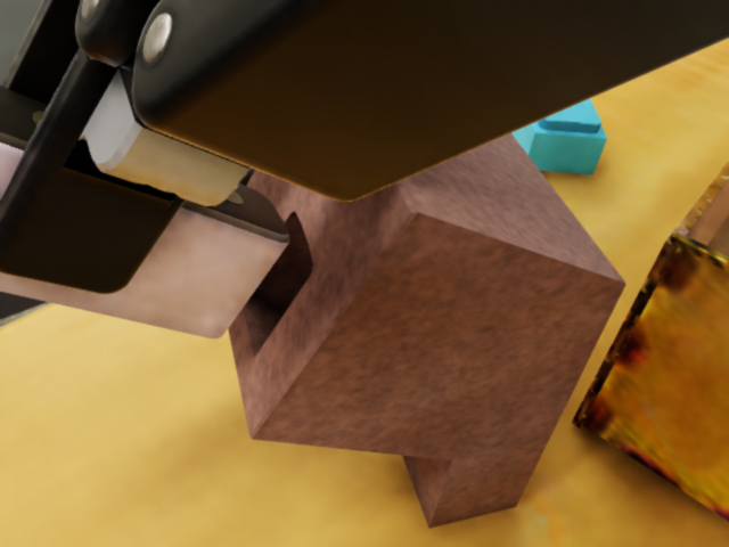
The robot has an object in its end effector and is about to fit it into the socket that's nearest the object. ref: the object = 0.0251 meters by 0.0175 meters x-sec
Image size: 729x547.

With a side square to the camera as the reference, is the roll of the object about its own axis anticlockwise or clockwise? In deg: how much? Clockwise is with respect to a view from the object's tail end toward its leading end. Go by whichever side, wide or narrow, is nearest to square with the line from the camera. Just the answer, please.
29 degrees clockwise

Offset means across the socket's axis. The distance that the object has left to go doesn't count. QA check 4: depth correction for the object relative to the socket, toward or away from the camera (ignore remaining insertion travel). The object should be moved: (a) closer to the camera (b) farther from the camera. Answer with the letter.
b

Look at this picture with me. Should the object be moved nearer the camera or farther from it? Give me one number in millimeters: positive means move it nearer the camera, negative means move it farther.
-1.8 mm

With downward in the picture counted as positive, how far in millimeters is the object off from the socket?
-1.7 mm

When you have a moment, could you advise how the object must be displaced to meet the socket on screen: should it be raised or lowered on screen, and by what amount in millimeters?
Lowered, 1.7 mm

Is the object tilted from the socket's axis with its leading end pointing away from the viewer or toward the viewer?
away

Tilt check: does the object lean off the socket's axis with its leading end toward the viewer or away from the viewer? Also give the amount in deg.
10 degrees away

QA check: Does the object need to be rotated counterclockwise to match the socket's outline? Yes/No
No

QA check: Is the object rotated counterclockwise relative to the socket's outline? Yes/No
Yes

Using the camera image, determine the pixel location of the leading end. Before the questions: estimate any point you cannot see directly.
(250, 267)

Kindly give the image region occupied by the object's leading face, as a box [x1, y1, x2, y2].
[207, 197, 298, 338]

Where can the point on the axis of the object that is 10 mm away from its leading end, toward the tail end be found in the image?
(206, 253)

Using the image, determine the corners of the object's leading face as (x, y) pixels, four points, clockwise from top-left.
(271, 197), (298, 240), (228, 338), (207, 290)

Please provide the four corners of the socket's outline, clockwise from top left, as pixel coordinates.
(295, 205), (316, 266), (254, 358), (239, 295)

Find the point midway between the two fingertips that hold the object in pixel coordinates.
(41, 224)

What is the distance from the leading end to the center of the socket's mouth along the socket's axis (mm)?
6.7

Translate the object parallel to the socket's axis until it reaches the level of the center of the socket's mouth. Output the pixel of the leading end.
(280, 274)

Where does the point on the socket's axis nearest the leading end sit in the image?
(244, 274)
